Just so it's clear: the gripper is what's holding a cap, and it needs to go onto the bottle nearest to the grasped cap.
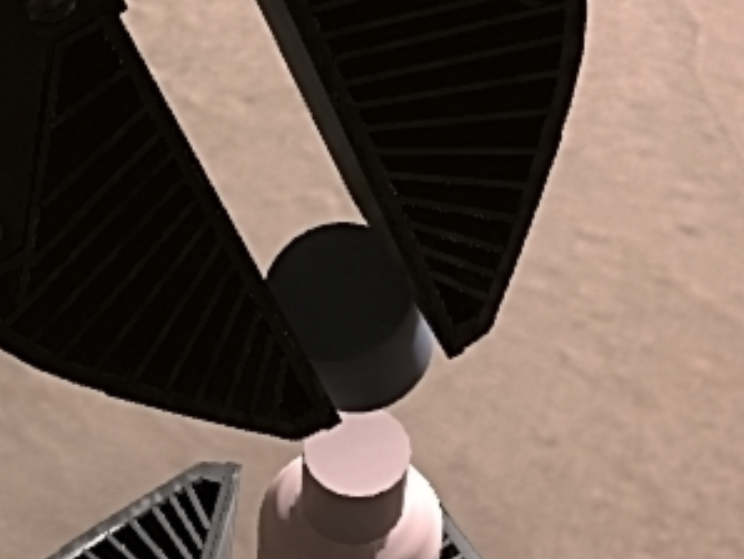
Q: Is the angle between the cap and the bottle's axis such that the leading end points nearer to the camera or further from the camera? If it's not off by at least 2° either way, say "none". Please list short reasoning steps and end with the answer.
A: Leading end at [362, 349]
10 mm back along its center line: [344, 308]
If it were straight, that would be at [367, 297]
The difference has a component of 11.1 px nearer to the camera
At about 8.35 px/mm, that's 11.1 / 8.35 = 1.3 mm
Its back end leans asin(1.3 / 10) = 7° that way, so its leading end points further from the camera
Answer: further
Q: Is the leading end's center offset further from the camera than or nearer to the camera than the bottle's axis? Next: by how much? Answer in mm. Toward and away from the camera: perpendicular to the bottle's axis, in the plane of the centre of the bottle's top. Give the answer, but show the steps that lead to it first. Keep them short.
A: Leading end at [362, 349], bottle at [357, 449]
Gap along the axis ≈ 14.1 mm
Pushed straight on, it lands at [357, 419]
Its miss has a component of 30.3 px further from the camera
Scale that way ≈ 8.0 px/mm
Offset = 30.3 / 8.0 = 3.8 mm
Answer: further, 3.8 mm
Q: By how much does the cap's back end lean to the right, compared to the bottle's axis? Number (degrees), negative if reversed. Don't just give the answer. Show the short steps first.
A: Leading end at [362, 349]
10 mm back along its center line: [344, 308]
If it were straight, that would be at [367, 297]
The difference has a component of 21.7 px to the left
At about 9.98 px/mm, that's 21.7 / 9.98 = 2.2 mm
Its back end leans asin(2.2 / 10) = 13° that way, so its leading end points to the right
Answer: -13
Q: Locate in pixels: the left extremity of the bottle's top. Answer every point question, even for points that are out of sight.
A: [302, 445]
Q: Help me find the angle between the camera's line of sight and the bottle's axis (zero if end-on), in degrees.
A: 30°
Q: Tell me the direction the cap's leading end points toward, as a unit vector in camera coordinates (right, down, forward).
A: [0.27, 0.36, 0.89]
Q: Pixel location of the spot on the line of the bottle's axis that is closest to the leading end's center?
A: [362, 381]
